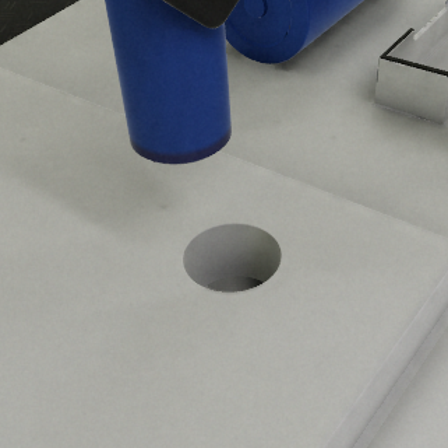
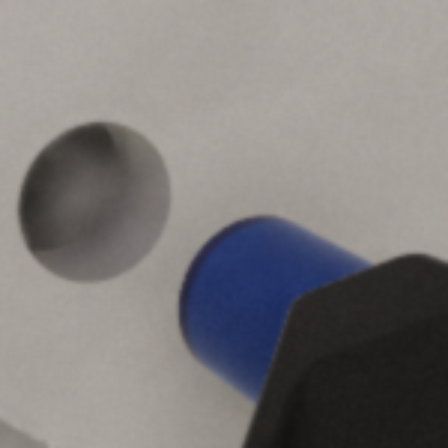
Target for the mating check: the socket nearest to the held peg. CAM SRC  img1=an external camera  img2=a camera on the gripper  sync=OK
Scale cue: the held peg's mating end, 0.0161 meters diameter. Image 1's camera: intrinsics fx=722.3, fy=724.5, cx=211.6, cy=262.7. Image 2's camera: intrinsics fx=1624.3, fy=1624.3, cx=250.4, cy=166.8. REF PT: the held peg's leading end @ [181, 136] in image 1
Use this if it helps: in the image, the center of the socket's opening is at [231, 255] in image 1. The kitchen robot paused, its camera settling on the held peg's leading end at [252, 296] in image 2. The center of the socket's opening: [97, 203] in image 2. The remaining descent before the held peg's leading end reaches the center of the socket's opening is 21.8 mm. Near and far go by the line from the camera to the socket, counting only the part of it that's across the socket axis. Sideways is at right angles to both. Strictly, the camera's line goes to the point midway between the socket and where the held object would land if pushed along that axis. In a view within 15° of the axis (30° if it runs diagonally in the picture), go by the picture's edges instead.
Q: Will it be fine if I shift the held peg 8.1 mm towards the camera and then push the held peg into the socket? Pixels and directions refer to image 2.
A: Yes. It's already straight, so go ahead.
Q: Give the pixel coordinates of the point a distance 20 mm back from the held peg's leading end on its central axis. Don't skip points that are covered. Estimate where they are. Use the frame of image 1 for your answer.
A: [166, 13]
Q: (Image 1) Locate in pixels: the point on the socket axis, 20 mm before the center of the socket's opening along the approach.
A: [224, 161]
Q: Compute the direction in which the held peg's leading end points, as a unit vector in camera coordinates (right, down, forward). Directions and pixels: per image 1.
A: [0.07, 0.73, 0.68]
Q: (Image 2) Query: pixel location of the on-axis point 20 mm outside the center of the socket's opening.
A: [181, 250]
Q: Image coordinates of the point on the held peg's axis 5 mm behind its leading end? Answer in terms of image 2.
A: [278, 312]
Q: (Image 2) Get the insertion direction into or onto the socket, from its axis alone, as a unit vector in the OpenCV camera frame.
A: [-0.47, -0.20, 0.86]
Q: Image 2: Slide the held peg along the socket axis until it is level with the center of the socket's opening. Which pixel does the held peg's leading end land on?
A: [155, 241]
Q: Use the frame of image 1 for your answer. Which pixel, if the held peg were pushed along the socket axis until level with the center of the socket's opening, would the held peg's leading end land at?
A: [194, 239]
